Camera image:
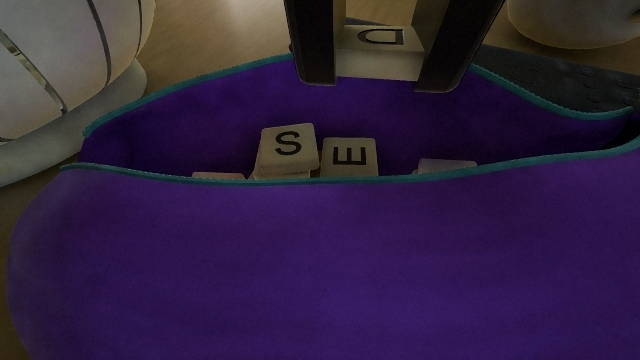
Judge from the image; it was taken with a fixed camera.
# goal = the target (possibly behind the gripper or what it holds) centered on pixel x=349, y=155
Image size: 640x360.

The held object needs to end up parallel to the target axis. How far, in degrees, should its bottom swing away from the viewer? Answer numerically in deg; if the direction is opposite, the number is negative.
9

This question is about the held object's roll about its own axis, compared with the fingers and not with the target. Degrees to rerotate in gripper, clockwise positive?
-4°

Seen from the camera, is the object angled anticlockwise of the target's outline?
No

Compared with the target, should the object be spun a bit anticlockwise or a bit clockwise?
anticlockwise

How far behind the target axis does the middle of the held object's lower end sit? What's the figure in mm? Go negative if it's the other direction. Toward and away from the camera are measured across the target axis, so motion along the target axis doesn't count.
-3.3

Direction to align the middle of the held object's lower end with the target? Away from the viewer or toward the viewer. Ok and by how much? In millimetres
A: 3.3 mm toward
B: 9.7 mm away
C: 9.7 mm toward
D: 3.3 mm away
D
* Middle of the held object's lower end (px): x=376, y=61
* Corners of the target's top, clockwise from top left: x=323, y=136, x=375, y=136, x=379, y=179, x=319, y=177
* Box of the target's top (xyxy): [319, 136, 379, 179]
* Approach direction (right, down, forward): [0.06, 0.58, 0.81]
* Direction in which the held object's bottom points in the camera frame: [0.03, 0.70, 0.71]
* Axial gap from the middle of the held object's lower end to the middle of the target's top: 34.0 mm
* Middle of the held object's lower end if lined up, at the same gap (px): x=356, y=53
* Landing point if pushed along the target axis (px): x=361, y=164
